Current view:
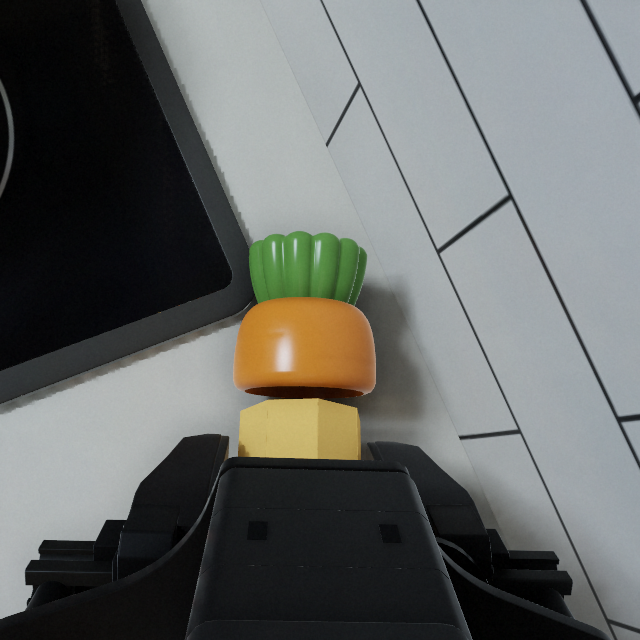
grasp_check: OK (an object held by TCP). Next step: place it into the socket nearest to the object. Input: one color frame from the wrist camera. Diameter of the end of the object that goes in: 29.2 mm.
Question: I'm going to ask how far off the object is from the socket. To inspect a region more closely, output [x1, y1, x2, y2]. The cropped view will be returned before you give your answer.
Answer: [190, 310, 390, 510]
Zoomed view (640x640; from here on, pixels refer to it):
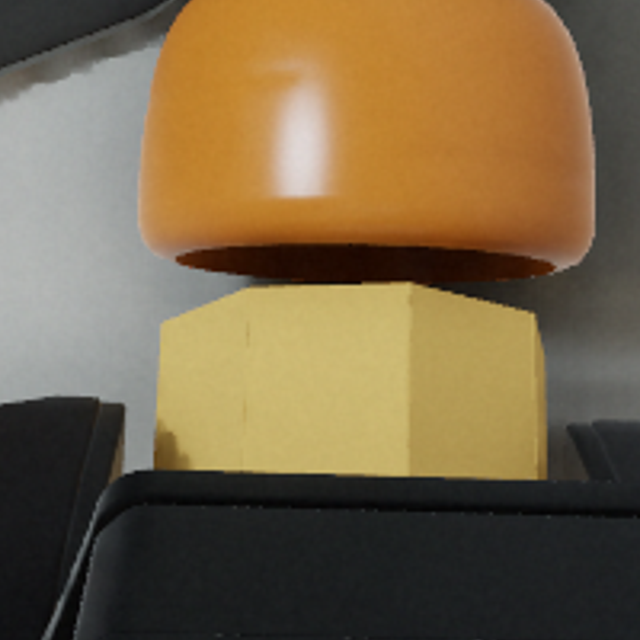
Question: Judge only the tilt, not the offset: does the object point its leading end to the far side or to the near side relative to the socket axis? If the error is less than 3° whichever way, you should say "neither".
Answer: Far side
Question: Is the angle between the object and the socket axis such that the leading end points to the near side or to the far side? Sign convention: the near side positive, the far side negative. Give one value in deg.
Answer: -11.9
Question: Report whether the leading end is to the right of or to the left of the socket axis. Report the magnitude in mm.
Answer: 0.5 mm left
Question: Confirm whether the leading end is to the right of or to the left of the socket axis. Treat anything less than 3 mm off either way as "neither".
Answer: neither
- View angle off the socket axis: 84.3°
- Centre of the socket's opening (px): (365, 264)
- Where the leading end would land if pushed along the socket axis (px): (359, 264)
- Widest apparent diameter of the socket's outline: 384 px
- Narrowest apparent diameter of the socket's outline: 38 px
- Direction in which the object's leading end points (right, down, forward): [0.01, -0.92, 0.40]
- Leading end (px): (357, 338)
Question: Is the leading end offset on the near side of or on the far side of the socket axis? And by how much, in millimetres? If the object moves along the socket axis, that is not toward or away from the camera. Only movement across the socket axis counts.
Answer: Unclear from this view: somewhere between 9.0 mm to the near side and 2.0 mm to the far side. A closer look or another angle would help.
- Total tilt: 11.9°
